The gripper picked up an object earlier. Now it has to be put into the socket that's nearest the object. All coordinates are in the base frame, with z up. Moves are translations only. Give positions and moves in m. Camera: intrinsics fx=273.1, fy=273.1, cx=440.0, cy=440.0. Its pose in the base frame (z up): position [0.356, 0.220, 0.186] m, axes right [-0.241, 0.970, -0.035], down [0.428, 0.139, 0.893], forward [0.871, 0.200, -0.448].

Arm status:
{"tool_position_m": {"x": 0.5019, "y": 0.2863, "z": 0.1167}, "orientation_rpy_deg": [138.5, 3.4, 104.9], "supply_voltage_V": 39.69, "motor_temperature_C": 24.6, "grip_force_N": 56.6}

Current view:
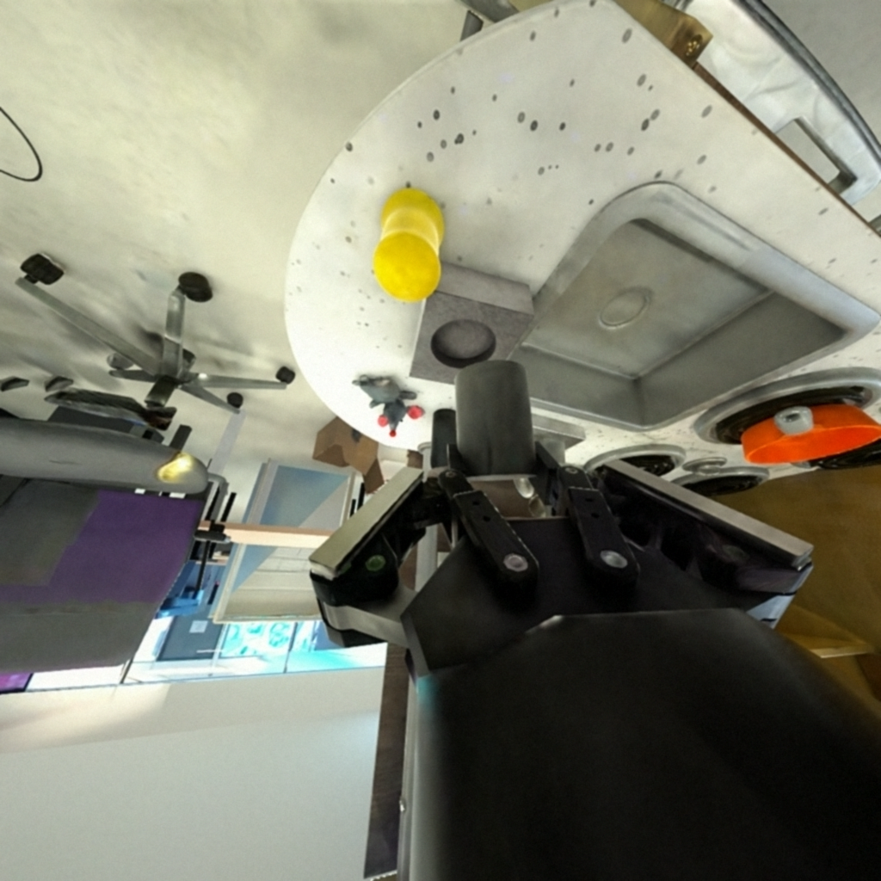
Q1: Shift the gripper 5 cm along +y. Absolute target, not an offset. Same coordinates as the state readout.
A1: {"x": 0.5019, "y": 0.3363, "z": 0.1167}
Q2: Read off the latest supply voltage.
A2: 39.69 V
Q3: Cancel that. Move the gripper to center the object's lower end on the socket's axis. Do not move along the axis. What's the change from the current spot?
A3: {"x": 0.0133, "y": -0.0128, "z": 0.0000}
